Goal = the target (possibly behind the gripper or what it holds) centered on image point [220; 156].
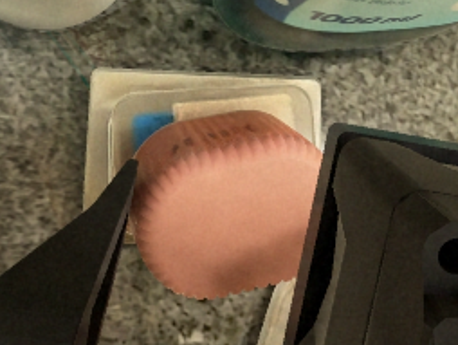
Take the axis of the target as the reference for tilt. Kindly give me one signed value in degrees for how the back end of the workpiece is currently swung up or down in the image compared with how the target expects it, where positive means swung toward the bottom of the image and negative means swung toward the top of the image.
+9°
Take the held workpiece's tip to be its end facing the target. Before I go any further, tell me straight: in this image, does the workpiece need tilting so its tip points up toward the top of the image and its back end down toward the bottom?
No
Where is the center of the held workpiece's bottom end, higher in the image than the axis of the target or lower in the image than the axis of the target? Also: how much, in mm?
8.6 mm lower
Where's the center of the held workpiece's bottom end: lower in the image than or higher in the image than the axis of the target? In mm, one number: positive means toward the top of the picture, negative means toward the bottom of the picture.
-8.6
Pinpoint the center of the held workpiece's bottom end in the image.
[217, 181]
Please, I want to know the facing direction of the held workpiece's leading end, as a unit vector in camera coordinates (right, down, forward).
[-0.22, 0.00, 0.98]
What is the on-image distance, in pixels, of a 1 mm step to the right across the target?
2.6
